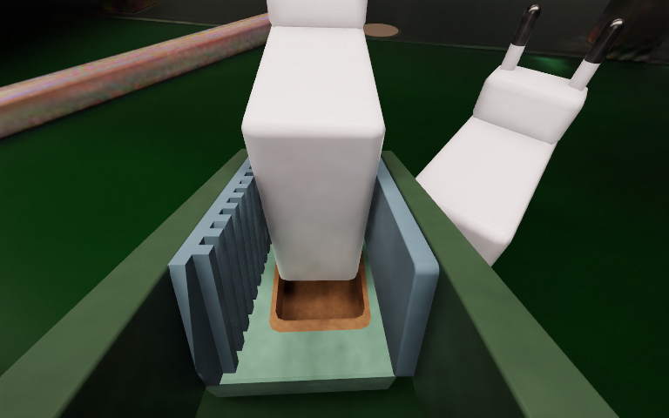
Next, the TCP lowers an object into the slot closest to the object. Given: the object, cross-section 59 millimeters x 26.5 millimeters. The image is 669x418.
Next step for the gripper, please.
Tilt the object's upper end 3° away from the camera, pivoting on its bottom. Move the object 0.91 cm towards the camera. Then push it straight in.
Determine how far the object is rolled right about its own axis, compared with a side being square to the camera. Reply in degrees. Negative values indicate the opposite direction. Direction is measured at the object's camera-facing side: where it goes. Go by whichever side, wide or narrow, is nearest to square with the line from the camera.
-1
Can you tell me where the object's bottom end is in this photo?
(319, 215)
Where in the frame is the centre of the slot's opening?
(319, 241)
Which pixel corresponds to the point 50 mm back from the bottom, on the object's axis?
(317, 101)
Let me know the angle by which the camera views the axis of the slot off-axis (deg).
36°
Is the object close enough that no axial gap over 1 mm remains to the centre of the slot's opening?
no
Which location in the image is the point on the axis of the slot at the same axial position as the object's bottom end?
(319, 233)
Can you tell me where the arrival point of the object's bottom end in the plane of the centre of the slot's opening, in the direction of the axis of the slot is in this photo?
(319, 223)
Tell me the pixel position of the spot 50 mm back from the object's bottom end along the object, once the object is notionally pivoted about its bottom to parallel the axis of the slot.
(314, 96)
